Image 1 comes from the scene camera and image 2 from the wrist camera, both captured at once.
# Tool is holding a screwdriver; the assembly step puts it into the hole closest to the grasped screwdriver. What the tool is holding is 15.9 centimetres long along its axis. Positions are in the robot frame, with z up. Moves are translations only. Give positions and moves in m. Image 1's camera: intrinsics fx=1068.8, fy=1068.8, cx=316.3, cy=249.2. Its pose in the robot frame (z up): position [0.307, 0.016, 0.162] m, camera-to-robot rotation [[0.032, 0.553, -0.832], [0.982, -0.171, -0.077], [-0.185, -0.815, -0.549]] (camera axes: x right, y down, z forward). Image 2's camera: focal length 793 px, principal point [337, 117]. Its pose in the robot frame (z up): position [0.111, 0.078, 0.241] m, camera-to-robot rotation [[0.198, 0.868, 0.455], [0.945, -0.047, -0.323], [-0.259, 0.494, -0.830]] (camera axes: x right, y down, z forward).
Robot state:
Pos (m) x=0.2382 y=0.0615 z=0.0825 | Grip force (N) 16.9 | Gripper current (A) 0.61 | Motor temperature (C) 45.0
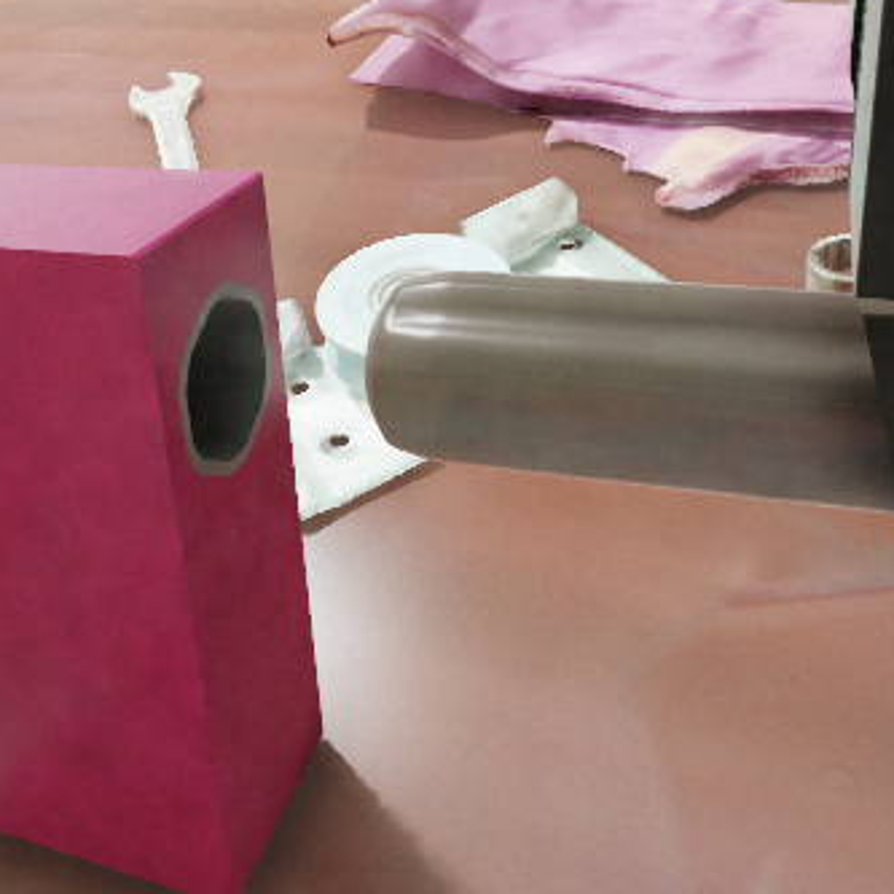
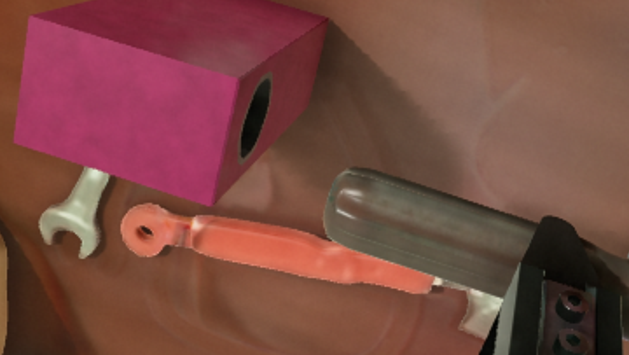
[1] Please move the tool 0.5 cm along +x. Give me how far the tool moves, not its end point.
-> x=0.0050 y=0.0000 z=0.0000
